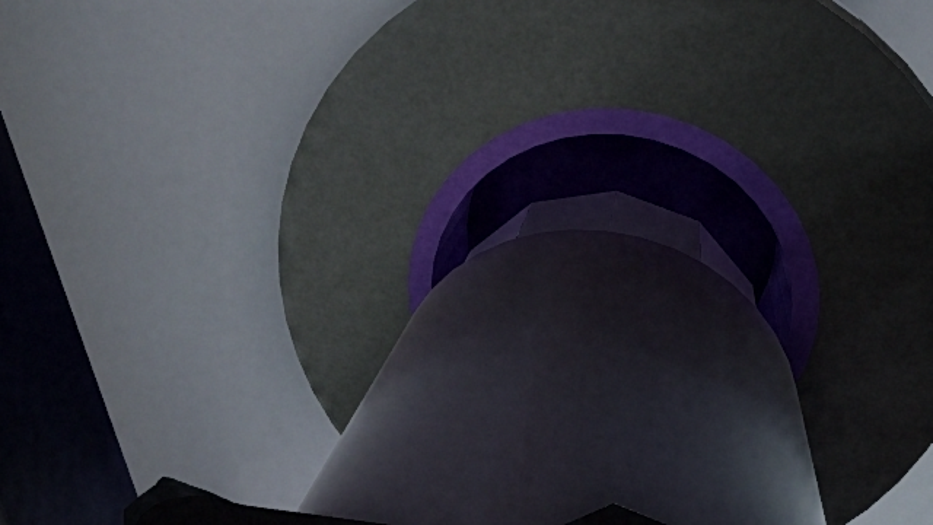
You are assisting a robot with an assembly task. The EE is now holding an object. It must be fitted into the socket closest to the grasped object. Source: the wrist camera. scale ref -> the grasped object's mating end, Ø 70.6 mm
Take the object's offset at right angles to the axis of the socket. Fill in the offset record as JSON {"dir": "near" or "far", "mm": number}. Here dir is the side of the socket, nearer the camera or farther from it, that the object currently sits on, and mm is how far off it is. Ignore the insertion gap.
{"dir": "far", "mm": 6.1}
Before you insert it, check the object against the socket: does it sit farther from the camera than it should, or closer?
Farther
